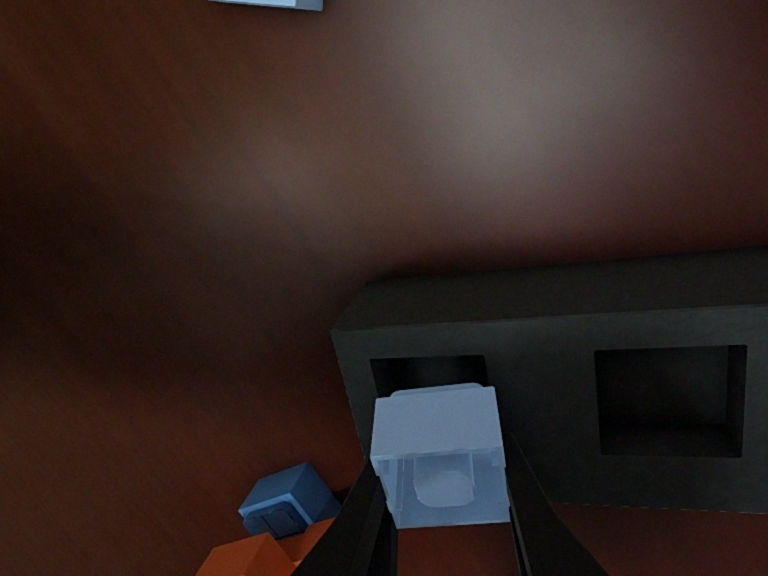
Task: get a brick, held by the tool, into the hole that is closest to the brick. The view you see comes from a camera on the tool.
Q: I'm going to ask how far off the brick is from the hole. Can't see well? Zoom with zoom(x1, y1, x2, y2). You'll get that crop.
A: zoom(300, 270, 560, 530)
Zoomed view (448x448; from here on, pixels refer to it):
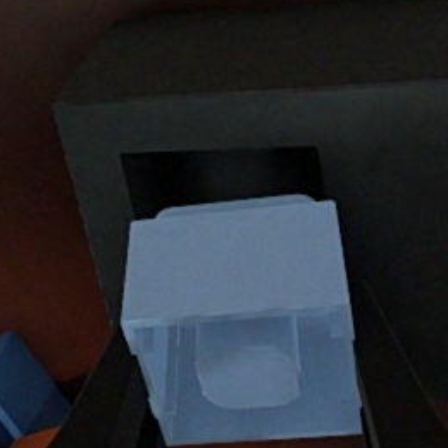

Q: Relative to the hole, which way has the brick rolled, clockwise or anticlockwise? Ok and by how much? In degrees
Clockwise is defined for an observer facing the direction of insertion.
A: clockwise, 1.7 deg

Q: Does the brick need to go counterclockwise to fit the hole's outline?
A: Yes

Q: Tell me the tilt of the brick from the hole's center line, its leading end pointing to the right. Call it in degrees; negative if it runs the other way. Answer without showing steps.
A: -13.7

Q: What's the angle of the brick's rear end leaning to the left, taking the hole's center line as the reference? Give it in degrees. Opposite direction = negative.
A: -13.7

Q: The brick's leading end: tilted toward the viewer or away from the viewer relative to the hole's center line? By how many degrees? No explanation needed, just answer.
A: toward, 8.4 deg

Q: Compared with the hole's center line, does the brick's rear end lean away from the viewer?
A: yes

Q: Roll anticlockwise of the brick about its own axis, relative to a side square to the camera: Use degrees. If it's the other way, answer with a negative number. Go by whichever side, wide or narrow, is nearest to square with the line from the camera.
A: 7.2
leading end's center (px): (244, 253)
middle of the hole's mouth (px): (231, 234)
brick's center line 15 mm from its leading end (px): (247, 329)
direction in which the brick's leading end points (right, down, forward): [0.06, -0.58, 0.81]
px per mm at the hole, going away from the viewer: 4.6
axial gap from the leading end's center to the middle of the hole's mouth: 5 mm
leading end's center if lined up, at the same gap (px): (226, 250)
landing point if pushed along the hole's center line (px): (249, 237)
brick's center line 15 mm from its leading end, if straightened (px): (227, 314)
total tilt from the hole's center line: 16.1 deg
